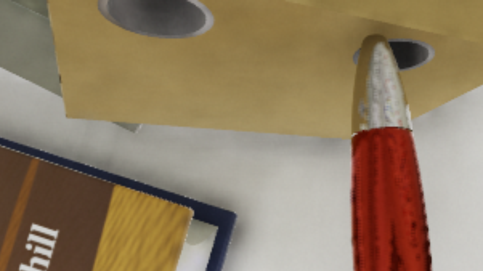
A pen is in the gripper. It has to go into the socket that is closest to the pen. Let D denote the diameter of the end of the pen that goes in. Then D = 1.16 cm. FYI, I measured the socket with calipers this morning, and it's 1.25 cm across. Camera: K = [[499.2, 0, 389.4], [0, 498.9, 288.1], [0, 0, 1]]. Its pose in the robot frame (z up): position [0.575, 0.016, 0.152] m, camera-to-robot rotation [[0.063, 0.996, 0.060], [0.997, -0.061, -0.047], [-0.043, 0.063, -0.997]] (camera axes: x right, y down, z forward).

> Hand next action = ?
Shift the pen 3.0 mm right and 9.3 mm to the far side. Then push it straight in.
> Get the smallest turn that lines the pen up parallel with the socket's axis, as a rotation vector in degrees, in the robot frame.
[0, -1, -1]
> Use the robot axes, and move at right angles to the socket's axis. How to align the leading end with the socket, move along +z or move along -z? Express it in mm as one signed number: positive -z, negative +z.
+9.4
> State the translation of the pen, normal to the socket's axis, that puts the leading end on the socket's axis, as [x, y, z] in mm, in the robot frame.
[0.0, 2.7, -9.4]
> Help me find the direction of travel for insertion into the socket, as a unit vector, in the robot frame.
[-1.00, 0.00, 0.00]
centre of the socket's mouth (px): (393, 56)
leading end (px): (374, 38)
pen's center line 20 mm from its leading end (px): (384, 166)
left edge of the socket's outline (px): (358, 59)
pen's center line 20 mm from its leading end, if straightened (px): (382, 165)
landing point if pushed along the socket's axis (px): (374, 34)
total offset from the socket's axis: 9.8 mm
